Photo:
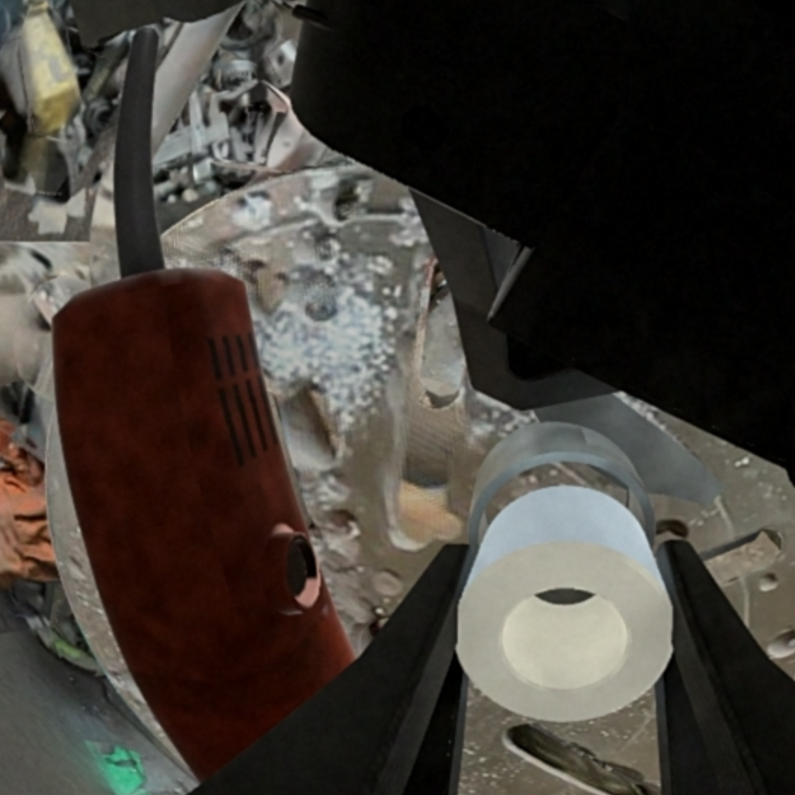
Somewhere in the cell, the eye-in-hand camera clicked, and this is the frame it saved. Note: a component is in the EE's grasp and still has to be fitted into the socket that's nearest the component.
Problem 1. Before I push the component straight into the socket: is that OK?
Not yet. Tilt the component's rear end 3 degrees to the right and 7 degrees away from the viewer, pivoting on its leading end. Move the component 3.7 mm toward the viewer. Then push it straight in.
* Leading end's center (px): [564, 562]
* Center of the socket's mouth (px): [562, 538]
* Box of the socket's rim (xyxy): [478, 461, 645, 605]
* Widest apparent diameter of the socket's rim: 168 px
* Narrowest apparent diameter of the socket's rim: 144 px
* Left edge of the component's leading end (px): [482, 571]
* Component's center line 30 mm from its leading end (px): [564, 636]
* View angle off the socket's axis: 28 degrees
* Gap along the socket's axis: 3.6 mm
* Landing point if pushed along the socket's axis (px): [563, 554]
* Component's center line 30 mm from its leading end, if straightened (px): [578, 652]
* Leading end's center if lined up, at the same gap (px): [564, 547]
